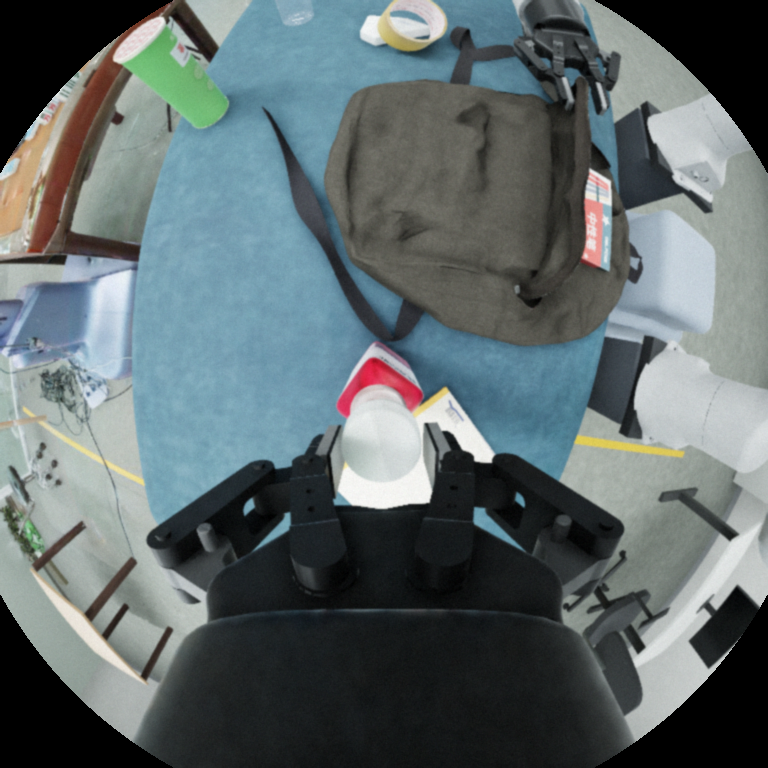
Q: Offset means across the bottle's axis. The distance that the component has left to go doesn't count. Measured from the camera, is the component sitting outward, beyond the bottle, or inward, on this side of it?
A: Inward

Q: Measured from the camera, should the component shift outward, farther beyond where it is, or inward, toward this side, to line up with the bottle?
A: Outward

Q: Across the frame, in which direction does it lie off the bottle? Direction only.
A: right
